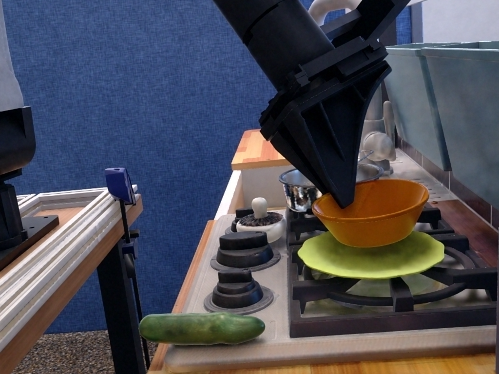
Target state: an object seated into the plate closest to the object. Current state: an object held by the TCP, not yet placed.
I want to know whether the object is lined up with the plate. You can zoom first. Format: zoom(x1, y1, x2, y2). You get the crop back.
zoom(289, 150, 499, 360)
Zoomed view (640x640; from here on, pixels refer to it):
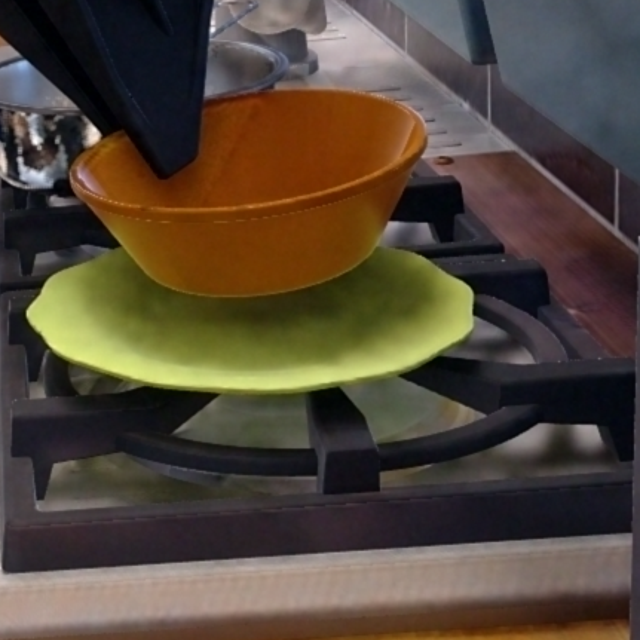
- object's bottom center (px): [259, 253]
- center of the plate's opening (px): [266, 306]
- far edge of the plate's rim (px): [262, 248]
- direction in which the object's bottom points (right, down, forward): [0.18, 0.95, 0.26]
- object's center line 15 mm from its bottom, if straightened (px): [255, 191]
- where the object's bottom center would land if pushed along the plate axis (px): [260, 279]
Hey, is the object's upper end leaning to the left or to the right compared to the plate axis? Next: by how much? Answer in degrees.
4° left
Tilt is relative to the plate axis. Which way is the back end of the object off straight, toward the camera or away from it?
Toward the camera, by 3°.
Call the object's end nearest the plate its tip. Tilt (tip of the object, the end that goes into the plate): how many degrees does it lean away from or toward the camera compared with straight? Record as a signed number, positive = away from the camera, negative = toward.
3°
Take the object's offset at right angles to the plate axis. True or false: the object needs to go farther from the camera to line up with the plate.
False
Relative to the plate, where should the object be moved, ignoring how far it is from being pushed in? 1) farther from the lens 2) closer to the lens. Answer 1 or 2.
2
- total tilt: 5°
